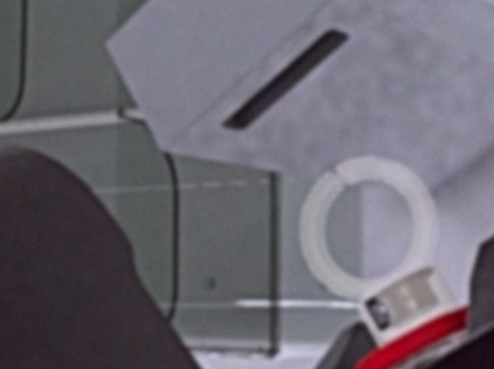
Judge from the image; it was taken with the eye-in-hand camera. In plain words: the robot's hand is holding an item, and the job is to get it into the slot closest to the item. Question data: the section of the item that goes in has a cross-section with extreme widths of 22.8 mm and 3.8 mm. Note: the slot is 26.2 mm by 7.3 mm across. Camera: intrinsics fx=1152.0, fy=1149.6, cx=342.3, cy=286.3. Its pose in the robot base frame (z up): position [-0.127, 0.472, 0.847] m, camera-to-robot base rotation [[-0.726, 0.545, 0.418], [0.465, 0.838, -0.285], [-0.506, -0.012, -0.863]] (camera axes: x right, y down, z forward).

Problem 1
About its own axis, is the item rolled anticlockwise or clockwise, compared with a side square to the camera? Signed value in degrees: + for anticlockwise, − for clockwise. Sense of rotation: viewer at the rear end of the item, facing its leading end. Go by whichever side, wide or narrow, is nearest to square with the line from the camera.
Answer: 18

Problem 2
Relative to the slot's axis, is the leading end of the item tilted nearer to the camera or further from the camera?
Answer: Nearer

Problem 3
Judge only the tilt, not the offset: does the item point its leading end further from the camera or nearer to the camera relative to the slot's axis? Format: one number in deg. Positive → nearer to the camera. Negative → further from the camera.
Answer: 5

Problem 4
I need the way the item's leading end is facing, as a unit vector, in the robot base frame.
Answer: [-0.05, -1.00, 0.07]

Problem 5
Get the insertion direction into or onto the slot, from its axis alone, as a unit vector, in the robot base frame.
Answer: [0.00, -1.00, 0.00]

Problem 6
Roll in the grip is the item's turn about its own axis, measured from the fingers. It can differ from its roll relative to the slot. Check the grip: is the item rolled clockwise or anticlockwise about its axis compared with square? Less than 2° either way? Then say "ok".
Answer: Clockwise

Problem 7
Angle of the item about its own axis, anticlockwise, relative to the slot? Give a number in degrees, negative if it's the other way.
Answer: -6
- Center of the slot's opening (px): [284, 81]
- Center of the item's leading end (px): [334, 169]
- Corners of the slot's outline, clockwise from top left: [217, 126], [330, 26], [353, 35], [242, 132]
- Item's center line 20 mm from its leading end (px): [393, 275]
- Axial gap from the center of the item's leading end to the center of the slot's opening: 18.0 mm
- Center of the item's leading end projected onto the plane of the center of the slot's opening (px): [284, 81]
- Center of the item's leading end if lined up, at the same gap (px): [334, 169]
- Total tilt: 5°
